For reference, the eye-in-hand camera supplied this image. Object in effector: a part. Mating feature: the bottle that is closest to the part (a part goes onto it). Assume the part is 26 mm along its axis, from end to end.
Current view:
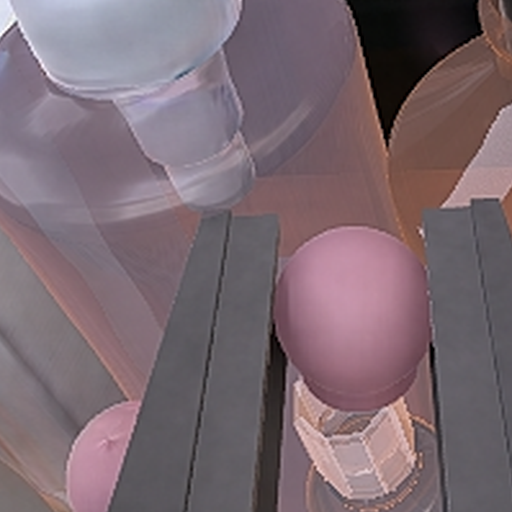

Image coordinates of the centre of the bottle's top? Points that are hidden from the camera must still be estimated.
(342,393)
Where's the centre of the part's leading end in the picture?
(359,362)
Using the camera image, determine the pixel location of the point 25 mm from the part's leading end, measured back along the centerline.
(350,254)
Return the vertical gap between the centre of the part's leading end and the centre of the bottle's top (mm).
9 mm
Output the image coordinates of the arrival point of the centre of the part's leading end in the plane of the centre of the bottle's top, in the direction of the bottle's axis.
(369,389)
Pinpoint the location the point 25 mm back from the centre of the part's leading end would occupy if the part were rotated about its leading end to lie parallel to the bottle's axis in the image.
(322,272)
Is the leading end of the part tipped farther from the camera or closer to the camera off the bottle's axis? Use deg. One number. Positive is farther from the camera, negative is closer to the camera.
-3
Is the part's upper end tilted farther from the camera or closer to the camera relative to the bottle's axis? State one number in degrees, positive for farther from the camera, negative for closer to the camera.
3
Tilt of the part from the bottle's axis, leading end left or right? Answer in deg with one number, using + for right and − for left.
-11
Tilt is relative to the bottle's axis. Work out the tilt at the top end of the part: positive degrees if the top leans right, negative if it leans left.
+11°
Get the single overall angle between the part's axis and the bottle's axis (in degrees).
12°
